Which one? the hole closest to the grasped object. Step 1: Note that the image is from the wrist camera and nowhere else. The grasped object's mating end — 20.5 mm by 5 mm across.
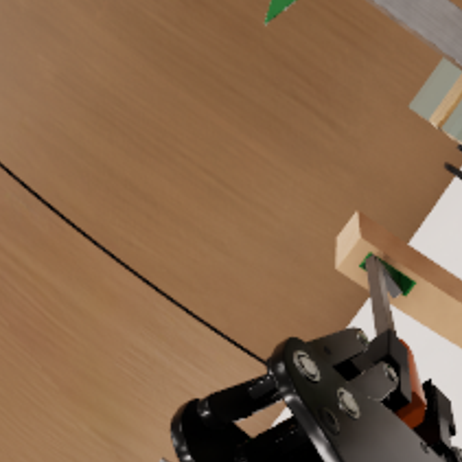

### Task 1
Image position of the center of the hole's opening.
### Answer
(387,274)
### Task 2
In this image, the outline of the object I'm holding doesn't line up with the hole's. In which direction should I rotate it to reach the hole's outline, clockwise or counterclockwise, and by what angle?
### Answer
Counterclockwise, 18°.
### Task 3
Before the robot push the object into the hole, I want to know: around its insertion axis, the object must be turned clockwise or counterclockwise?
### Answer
Counterclockwise
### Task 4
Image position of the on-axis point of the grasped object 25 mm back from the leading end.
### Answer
(387,293)
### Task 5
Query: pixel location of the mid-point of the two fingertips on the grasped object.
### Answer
(393,372)
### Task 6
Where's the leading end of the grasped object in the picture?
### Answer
(383,274)
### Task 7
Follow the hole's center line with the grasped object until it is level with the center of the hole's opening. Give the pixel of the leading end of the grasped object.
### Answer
(383,272)
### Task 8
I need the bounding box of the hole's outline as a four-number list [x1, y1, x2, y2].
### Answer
[361, 253, 414, 295]
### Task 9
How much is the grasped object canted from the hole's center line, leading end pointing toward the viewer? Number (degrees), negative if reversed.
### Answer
-1
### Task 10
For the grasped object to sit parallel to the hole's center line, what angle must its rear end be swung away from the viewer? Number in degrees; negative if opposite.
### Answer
1
